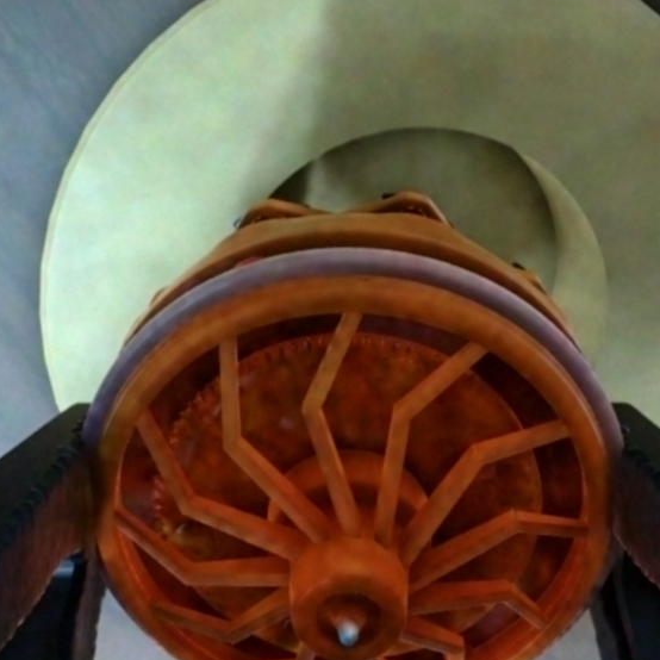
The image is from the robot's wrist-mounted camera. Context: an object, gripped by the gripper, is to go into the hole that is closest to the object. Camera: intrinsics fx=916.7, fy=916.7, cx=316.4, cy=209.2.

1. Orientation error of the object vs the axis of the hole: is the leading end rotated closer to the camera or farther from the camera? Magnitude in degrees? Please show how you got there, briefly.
Leading end at (350, 387)
30 mm back along its center line: (348, 571)
If it were straight, that would be at (382, 543)
The difference has a component of 18.5 px farther from the camera
At about 10.22 px/mm, that's 18.5 / 10.22 = 1.8 mm
Its rear end leans asin(1.8 / 30) = 3° that way, so its leading end points closer to the camera
Final answer: Closer, 3°
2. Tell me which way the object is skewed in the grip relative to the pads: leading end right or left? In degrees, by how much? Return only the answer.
Right, 1°
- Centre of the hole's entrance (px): (416, 319)
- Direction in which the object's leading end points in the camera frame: [0.04, -0.34, 0.94]
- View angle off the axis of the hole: 23°
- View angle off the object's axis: 31°
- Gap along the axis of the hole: 20.2 mm
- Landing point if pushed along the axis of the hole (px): (336, 322)
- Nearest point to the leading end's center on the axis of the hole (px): (444, 383)
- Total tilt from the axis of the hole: 8°
